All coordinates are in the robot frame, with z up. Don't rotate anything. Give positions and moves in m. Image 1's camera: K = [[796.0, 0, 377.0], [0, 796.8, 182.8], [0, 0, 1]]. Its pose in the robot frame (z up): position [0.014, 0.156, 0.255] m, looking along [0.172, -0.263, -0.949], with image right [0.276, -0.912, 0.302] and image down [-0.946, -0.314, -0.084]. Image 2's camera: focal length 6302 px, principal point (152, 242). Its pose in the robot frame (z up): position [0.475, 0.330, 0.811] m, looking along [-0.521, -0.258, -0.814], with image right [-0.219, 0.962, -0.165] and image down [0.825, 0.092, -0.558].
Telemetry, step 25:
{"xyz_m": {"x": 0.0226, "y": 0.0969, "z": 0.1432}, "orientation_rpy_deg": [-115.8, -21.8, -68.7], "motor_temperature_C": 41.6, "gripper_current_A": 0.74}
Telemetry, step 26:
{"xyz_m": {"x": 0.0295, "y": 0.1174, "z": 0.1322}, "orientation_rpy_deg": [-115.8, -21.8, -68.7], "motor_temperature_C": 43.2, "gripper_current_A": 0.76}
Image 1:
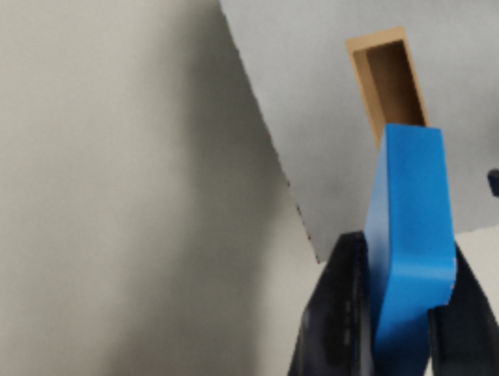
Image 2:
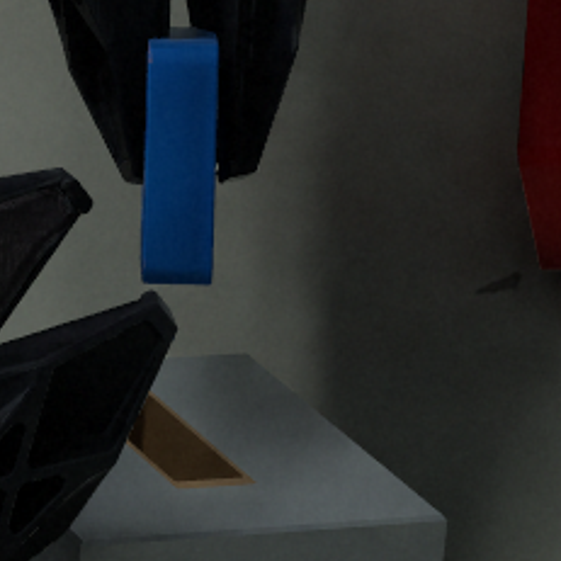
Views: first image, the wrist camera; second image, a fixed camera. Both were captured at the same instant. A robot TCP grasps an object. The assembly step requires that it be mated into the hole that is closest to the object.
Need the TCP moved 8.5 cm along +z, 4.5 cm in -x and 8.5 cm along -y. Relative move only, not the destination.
{"x": -0.0450, "y": -0.0850, "z": 0.0850}

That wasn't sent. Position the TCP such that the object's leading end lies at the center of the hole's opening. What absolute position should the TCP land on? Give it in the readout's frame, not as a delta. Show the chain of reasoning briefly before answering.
Now at {"x": 0.0295, "y": 0.1174, "z": 0.1322}
Move by {"x": 0.0161, "y": -0.0010, "z": -0.0159}
x: 0.0295 + 0.0161 = 0.0456
y: 0.1174 - 0.0010 = 0.1164
z: 0.1322 - 0.0159 = 0.1163
Answer: {"x": 0.0456, "y": 0.1164, "z": 0.1163}
